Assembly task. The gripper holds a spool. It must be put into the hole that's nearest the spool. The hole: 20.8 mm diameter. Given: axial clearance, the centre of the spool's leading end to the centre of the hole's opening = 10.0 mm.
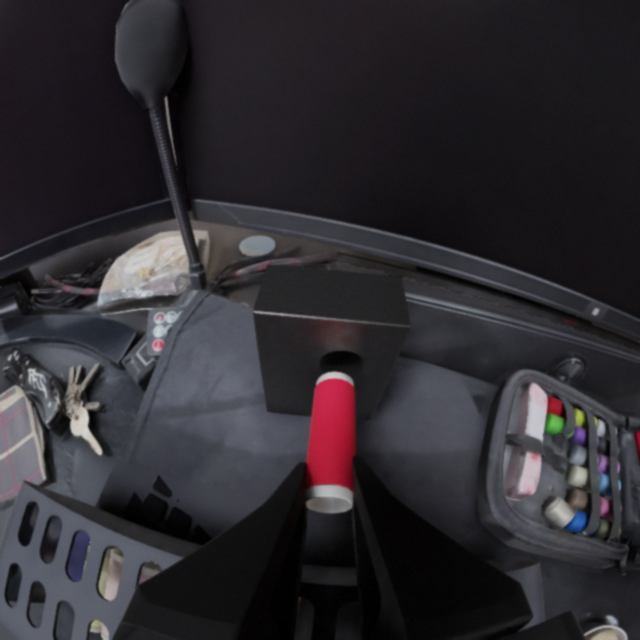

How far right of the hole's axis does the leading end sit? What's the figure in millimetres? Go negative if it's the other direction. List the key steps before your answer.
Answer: Leading end at (335, 384), hole at (341, 364)
Gap along the axis ≈ 10.0 mm
Pushed straight in, it lands at (335, 366)
Its miss has a component of 5.8 px left
Scale that way ≈ 2.15 px/mm
Offset = 5.8 / 2.15 = 2.7 mm
Final answer: -2.7
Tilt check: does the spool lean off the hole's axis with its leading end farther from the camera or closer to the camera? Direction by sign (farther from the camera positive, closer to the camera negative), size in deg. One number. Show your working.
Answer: If it were straight, the spool would be seen about 58° from end-on
It's seen about 46° from end-on
Its tail end leans 58 - 46 = 12° closer to the camera, so its leading end points farther from the camera
Final answer: +12
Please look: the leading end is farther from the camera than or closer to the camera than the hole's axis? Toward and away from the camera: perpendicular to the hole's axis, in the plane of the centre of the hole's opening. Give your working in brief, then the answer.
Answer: Leading end at (335, 384), hole at (341, 364)
Gap along the axis ≈ 10.0 mm
Pushed straight in, it lands at (335, 366)
Its miss has a component of 2.1 px farther from the camera
Scale that way ≈ 1.25 px/mm
Offset = 2.1 / 1.25 = 1.7 mm
Final answer: Farther
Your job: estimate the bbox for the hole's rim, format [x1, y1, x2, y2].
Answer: [319, 350, 364, 377]
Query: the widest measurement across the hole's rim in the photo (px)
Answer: 45
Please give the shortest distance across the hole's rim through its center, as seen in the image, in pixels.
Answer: 26
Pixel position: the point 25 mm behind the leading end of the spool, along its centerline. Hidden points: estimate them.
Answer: (332, 429)
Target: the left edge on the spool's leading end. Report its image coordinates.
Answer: (316, 383)
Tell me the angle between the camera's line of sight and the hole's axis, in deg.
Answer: 54
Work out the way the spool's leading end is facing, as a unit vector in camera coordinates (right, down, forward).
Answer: [0.07, -0.57, 0.82]
